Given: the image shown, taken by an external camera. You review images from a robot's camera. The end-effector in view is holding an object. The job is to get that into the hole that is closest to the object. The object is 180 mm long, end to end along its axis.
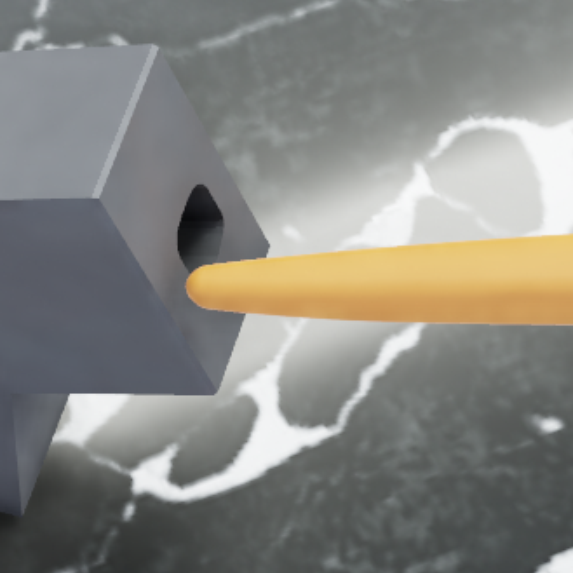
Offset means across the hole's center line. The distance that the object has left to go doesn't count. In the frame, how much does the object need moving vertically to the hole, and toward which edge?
5.2 mm, toward the top edge
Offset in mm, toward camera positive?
7.1 mm
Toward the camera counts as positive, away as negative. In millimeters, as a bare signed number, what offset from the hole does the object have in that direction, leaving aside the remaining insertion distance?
7.1
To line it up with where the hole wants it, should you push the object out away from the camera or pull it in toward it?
Push out
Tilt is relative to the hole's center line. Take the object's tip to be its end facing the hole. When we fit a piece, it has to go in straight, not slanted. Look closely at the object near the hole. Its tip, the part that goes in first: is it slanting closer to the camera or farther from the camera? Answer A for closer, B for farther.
A
